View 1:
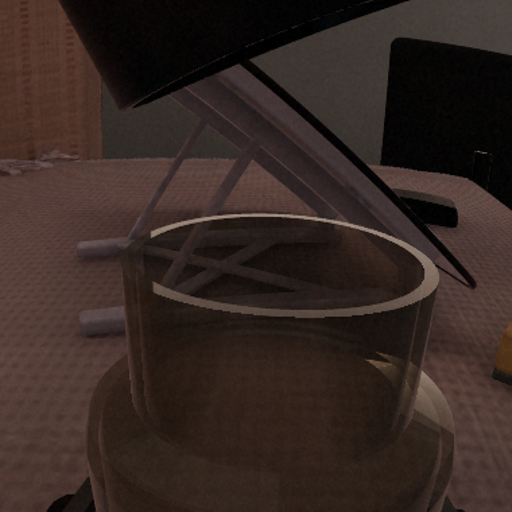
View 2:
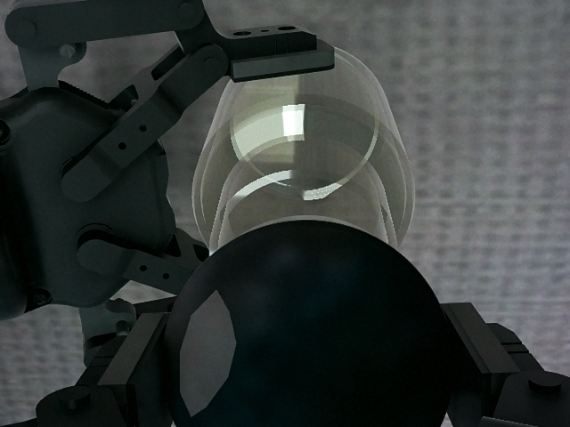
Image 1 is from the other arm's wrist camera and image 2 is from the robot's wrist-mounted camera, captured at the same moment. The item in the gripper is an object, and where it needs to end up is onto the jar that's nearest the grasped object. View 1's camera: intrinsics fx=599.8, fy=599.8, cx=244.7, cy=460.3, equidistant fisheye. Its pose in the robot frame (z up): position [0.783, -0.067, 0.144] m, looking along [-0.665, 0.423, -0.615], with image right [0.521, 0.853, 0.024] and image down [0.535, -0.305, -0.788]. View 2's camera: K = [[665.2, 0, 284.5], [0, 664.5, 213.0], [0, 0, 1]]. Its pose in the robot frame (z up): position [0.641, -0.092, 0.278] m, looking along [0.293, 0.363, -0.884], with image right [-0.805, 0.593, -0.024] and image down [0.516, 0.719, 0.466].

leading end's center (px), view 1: (293, 36)
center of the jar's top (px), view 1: (280, 252)
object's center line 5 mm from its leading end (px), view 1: (280, 9)
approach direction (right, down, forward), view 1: [-0.02, 0.79, 0.62]
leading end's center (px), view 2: (306, 337)
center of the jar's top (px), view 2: (303, 255)
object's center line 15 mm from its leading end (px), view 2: (306, 351)
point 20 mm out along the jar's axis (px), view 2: (303, 294)
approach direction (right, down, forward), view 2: [0.02, -0.47, 0.88]
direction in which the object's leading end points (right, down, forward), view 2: [0.03, -0.03, 1.00]
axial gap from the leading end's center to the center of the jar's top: 37.7 mm
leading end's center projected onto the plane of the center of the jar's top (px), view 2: (306, 256)
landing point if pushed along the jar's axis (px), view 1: (283, 251)

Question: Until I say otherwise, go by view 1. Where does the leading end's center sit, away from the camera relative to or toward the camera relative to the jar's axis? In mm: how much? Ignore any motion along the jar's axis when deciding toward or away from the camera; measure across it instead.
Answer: away, 0.9 mm

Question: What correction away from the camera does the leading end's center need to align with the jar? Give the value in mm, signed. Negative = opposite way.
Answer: -0.9

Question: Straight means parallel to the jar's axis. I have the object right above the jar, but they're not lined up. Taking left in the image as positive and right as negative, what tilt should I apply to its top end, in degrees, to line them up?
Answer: -26°

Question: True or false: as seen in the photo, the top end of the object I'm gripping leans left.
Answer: True

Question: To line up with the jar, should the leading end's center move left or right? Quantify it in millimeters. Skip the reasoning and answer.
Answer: left, 0.4 mm
